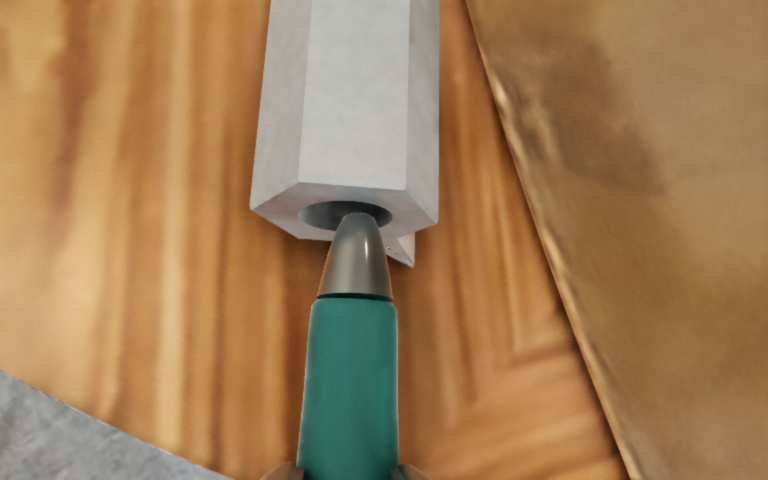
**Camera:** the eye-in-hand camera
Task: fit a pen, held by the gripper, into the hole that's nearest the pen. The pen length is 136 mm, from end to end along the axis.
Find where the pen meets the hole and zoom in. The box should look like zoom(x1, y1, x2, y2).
zoom(70, 10, 540, 480)
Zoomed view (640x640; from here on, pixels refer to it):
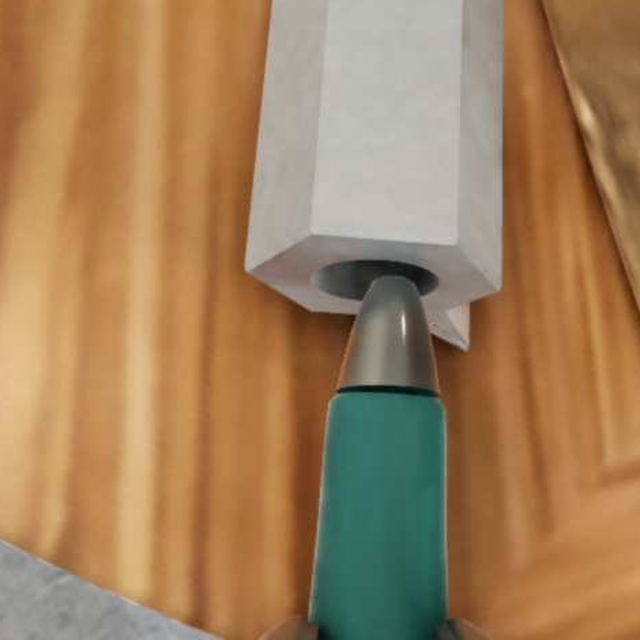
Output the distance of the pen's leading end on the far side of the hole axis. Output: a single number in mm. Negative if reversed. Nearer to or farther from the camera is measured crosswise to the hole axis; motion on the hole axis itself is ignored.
-4.2
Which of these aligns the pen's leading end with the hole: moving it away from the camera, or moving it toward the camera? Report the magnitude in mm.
4.2 mm away
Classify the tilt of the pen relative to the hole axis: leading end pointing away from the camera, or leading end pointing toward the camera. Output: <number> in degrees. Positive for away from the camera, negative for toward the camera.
-4
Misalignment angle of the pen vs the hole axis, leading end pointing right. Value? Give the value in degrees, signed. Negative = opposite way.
0
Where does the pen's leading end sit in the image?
x=393, y=280
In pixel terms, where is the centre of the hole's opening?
x=374, y=282
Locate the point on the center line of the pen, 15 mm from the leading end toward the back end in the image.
x=385, y=452
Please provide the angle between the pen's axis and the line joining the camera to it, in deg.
73
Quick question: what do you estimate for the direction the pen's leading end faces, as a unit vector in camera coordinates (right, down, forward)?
[0.03, -0.97, 0.25]
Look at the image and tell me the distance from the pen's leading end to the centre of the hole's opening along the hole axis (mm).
1.2
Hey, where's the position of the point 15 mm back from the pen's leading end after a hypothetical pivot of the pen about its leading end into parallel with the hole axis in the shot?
x=385, y=450
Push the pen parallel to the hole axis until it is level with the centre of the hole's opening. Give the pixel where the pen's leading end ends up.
x=394, y=266
